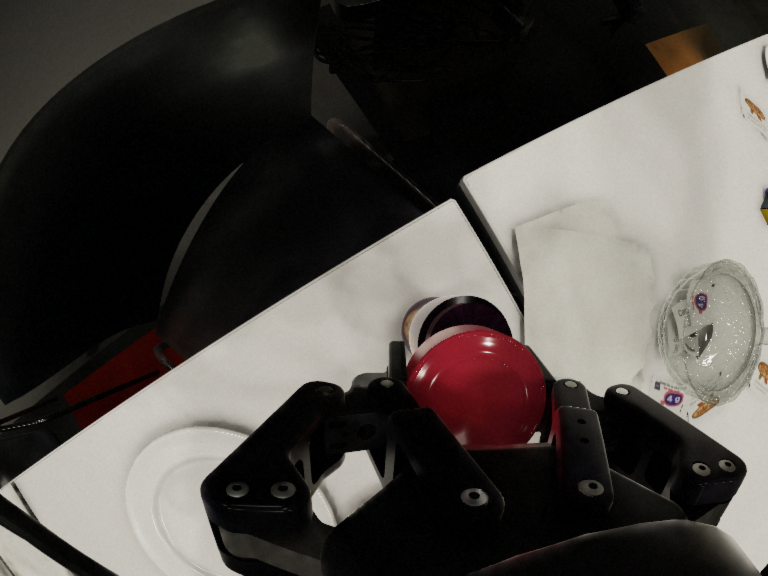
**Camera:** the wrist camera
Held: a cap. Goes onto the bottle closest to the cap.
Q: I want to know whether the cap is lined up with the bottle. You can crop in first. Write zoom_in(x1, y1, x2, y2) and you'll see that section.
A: zoom_in(360, 280, 590, 510)
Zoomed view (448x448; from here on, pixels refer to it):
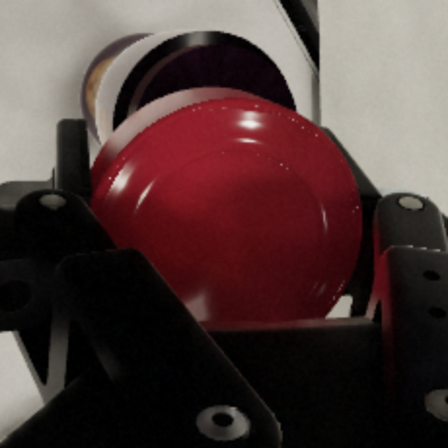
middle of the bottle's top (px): [218, 130]
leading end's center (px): [206, 211]
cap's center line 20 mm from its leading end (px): [228, 239]
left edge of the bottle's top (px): [132, 132]
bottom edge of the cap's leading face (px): [201, 326]
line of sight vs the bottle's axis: 17.0 degrees
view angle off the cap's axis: 18.3 degrees
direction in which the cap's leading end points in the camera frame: [0.02, 0.00, 1.00]
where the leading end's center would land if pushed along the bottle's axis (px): [170, 179]
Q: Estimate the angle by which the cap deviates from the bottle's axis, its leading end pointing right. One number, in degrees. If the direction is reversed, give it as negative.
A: 3.8
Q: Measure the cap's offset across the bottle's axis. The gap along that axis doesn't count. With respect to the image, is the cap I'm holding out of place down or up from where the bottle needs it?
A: down
